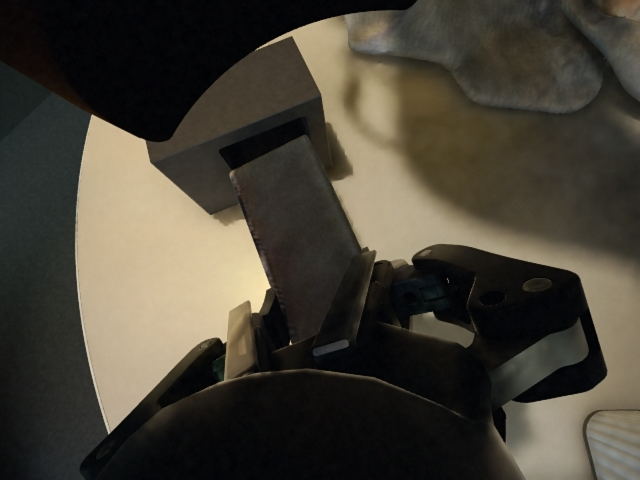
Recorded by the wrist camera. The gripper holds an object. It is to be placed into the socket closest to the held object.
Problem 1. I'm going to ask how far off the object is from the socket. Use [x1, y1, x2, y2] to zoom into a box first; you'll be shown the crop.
[130, 30, 430, 330]
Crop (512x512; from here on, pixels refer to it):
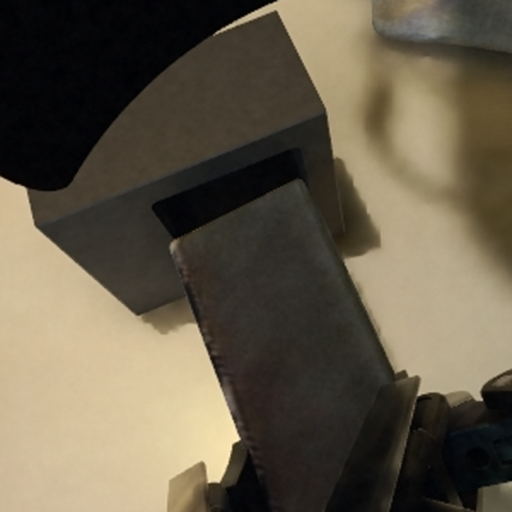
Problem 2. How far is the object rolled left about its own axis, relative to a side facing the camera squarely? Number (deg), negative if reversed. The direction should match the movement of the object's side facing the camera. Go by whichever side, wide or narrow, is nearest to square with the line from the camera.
10
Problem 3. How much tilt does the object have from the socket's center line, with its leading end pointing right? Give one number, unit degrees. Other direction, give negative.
-1
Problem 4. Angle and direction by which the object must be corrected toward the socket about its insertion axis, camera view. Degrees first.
9° clockwise
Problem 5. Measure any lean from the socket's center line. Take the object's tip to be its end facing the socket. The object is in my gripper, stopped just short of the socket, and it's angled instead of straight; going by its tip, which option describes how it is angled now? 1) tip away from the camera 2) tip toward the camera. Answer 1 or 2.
2
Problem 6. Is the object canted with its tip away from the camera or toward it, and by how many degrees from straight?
Tip toward the camera, 5°
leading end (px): (246, 224)
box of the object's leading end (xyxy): [166, 172, 318, 268]
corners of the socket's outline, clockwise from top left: (148, 205), (299, 144), (312, 199), (182, 252)
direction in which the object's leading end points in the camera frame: [-0.38, -0.89, 0.25]
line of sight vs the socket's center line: 52 deg
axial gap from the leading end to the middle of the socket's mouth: 10.4 mm
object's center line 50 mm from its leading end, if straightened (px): (294, 347)
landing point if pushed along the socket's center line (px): (237, 201)
